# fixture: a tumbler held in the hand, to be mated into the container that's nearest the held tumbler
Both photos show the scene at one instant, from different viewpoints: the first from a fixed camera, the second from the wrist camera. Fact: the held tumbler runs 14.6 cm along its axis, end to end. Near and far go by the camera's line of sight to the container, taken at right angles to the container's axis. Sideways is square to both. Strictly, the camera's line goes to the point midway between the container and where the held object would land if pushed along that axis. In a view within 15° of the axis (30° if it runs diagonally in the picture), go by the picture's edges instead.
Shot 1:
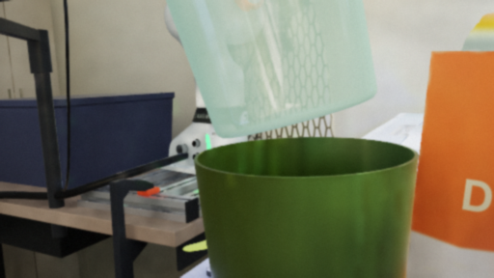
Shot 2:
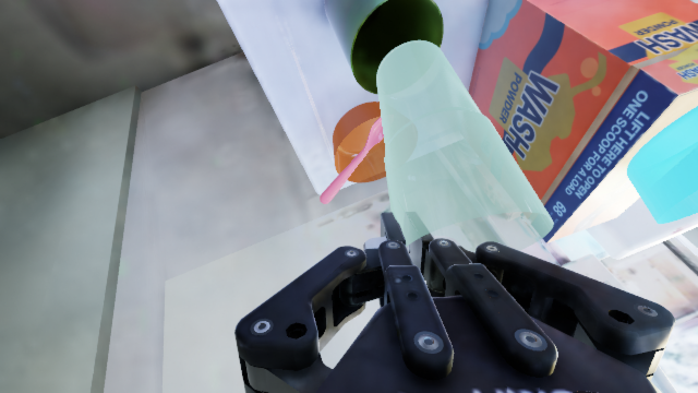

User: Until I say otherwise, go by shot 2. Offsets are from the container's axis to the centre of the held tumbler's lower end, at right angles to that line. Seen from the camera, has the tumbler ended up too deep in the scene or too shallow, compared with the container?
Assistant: Too deep
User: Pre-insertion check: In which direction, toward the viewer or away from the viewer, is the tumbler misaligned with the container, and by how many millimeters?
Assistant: Away from the viewer, 12.0 mm
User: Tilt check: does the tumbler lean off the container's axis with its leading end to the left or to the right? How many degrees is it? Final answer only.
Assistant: Right, 13 degrees
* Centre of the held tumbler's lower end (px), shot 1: (296, 117)
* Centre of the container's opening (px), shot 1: (302, 153)
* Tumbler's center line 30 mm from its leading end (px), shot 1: (272, 27)
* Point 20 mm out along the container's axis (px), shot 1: (300, 97)
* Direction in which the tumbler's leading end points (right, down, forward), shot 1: [0.27, 0.96, 0.08]
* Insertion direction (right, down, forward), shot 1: [0.05, 0.99, 0.14]
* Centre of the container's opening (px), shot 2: (397, 49)
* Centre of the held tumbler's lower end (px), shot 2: (409, 71)
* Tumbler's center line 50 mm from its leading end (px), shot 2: (425, 117)
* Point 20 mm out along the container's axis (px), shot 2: (409, 63)
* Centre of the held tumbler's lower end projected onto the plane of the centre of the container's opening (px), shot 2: (401, 62)
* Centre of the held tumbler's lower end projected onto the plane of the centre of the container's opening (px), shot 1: (297, 160)
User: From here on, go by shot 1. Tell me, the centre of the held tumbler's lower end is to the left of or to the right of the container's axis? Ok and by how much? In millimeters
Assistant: Left, 1.7 mm
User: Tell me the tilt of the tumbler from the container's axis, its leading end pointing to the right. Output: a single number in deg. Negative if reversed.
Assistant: 13
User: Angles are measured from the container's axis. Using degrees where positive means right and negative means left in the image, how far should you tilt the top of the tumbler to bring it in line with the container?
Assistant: 13°
